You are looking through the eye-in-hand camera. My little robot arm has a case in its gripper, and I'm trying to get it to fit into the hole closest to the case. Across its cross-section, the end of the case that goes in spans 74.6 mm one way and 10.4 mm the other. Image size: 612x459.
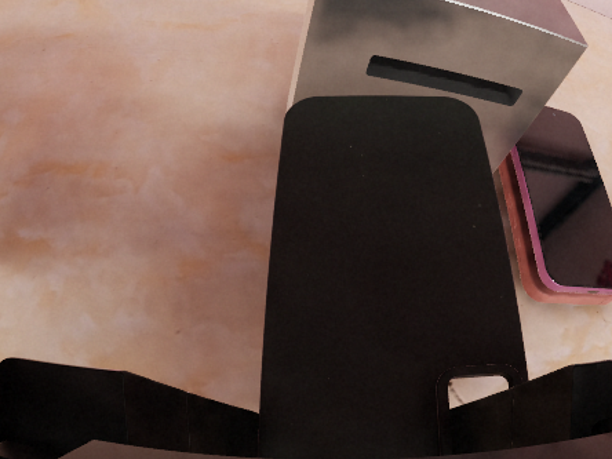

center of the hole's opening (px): [448, 81]
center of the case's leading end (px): [381, 103]
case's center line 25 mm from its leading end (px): [384, 150]
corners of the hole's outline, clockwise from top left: [372, 54], [524, 90], [512, 106], [364, 75]
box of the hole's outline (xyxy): [364, 54, 524, 106]
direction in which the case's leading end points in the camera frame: [-0.01, -0.86, 0.51]
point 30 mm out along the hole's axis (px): [458, 128]
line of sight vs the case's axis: 44°
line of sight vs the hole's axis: 42°
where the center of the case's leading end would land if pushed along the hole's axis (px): [377, 61]
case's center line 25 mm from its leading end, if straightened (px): [384, 150]
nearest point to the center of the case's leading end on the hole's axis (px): [457, 122]

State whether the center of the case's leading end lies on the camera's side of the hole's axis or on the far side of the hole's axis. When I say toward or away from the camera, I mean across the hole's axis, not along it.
camera's side

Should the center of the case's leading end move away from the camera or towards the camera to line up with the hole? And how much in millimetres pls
17.8 mm away

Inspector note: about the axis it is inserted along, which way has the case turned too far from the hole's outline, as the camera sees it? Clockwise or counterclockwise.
counterclockwise

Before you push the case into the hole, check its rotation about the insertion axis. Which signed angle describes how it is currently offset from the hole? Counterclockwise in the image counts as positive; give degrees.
+14°

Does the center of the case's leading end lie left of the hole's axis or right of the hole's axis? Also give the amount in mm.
29.9 mm left

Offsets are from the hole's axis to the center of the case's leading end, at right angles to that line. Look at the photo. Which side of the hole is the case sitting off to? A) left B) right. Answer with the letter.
A
